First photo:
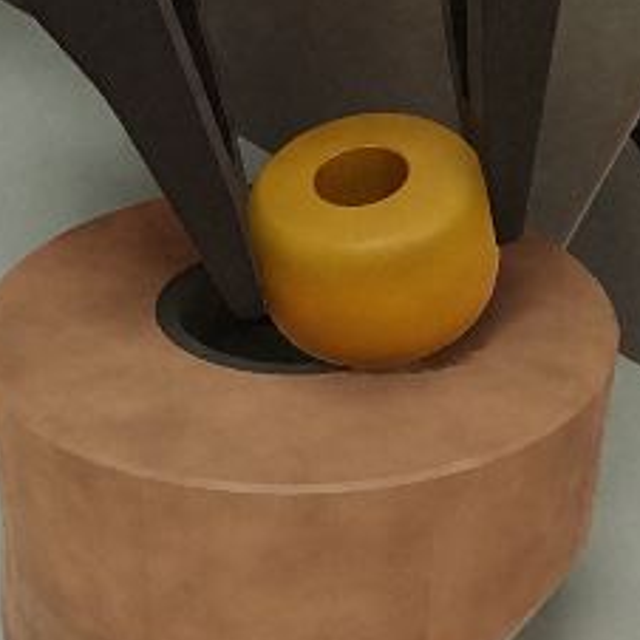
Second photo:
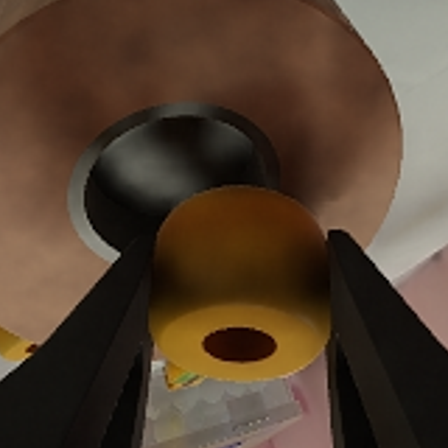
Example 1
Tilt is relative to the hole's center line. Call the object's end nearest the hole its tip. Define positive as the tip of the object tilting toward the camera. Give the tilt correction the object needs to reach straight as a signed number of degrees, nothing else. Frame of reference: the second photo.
-12

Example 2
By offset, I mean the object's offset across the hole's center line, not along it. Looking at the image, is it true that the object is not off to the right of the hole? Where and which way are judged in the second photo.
No

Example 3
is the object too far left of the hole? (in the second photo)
no

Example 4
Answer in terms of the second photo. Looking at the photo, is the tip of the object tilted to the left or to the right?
To the right.

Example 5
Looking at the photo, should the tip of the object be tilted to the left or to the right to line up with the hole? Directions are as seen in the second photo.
To the left.

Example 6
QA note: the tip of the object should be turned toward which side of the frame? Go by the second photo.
Left

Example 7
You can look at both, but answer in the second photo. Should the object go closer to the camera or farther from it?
Closer

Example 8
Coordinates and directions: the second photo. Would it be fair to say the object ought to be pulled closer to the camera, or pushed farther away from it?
pulled

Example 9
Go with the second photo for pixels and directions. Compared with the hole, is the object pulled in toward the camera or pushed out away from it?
Pushed out
